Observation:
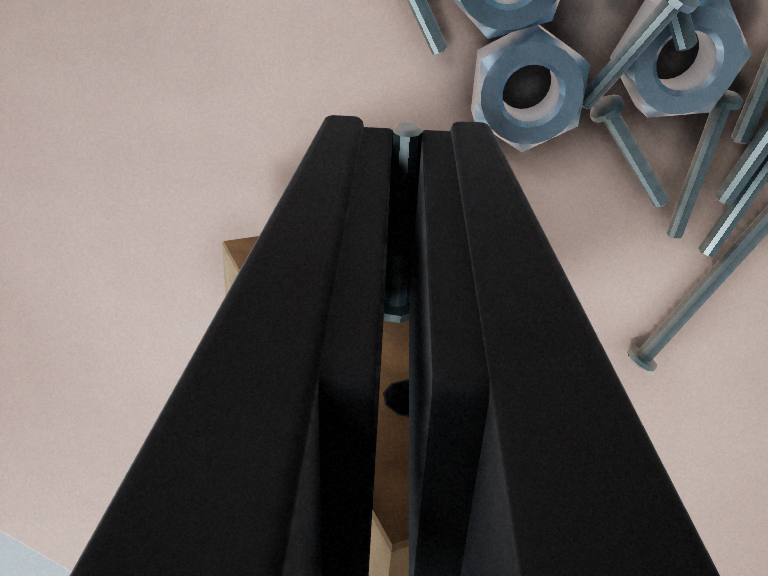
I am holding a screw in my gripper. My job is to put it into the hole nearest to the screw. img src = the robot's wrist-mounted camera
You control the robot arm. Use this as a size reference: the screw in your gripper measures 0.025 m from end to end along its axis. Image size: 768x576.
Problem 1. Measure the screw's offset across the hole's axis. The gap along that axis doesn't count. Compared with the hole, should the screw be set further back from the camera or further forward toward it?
Further forward
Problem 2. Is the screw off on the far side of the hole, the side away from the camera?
Yes
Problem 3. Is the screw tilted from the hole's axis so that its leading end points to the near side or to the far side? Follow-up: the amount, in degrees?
Far side, 8°
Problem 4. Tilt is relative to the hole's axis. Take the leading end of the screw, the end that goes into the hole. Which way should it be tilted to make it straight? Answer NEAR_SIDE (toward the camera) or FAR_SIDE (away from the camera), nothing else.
NEAR_SIDE
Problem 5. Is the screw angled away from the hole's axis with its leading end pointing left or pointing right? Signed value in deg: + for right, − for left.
1
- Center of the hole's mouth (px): (411, 398)
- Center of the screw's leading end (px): (396, 314)
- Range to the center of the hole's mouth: 8.7 cm
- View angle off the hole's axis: 49°
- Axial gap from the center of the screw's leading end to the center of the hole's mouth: 11.7 mm
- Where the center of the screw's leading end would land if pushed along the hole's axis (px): (388, 388)
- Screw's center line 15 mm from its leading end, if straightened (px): (407, 201)
